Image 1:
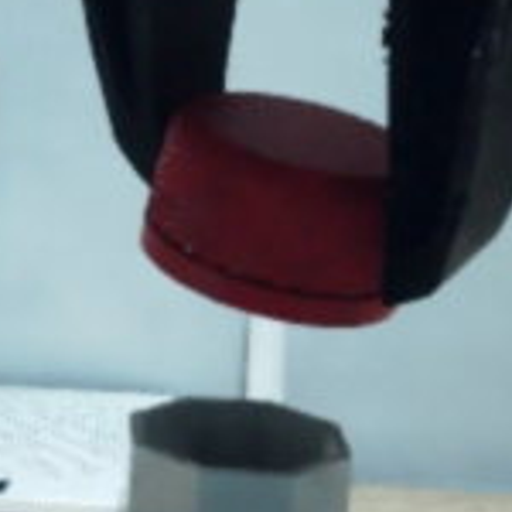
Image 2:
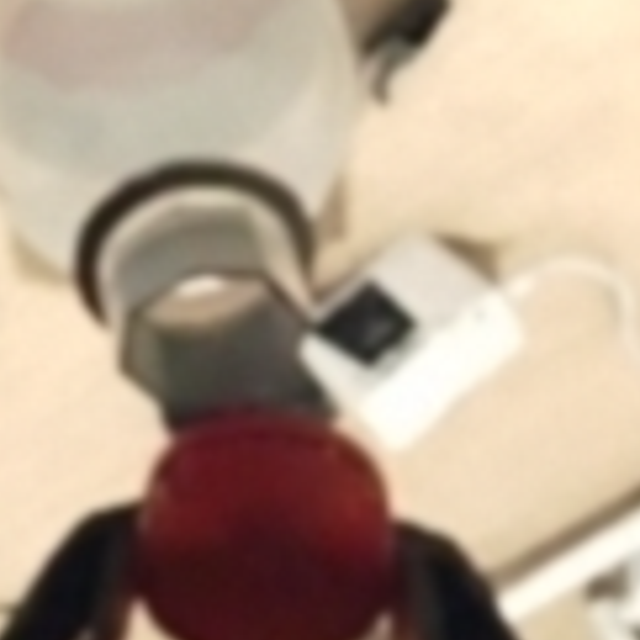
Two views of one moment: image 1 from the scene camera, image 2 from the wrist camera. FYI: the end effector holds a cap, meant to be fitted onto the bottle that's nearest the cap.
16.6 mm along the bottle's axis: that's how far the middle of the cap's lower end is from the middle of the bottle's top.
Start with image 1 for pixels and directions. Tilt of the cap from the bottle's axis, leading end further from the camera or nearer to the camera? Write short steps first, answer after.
If it were straight, the cap would be seen about 76° from end-on
It's seen about 69° from end-on
Its tail end leans 76 - 69 = 7° nearer to the camera, so its leading end points further from the camera
Answer: Further

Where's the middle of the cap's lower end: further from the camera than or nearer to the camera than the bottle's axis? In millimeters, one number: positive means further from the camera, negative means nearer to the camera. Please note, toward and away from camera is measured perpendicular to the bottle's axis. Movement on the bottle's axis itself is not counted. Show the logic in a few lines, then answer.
Image 1: leading end at (268, 266), bottle at (237, 432)
Image 2: leading end at (267, 499), bottle at (214, 345)
Let g be the gap along the axis, d the offset away from image 1's camera, and s the offset to the right in image 1
s ≈ 2.2 mm
In image 1 it looks 19.6 mm out along the axis: 0.94 g + 0.34 d = 19.6
In image 2 it looks 20.0 mm out along the axis: 0.7 g + 0.67 d + 0.25 s = 20.0
Solving: g = 16.6 mm, d = 11.6 mm
Answer: 11.6

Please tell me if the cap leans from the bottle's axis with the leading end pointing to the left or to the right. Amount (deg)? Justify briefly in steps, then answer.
Leading end at (268, 266)
10 mm back along its center line: (289, 188)
If it were straight, that would be at (274, 182)
The difference has a component of 15.8 px to the right
At about 8.87 px/mm, that's 15.8 / 8.87 = 1.8 mm
Its tail end leans asin(1.8 / 10) = 10° that way, so its leading end points to the left
Answer: Left, 10°
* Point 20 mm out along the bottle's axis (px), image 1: (249, 260)
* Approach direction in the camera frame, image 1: [-0.02, 0.98, 0.20]
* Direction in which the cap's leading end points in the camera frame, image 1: [-0.17, 0.92, 0.35]
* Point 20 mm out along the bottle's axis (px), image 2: (241, 463)
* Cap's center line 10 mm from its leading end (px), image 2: (264, 562)
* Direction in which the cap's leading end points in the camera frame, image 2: [0.01, -0.65, 0.76]
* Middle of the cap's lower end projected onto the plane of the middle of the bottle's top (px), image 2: (243, 404)
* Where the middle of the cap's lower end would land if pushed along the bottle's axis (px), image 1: (259, 401)
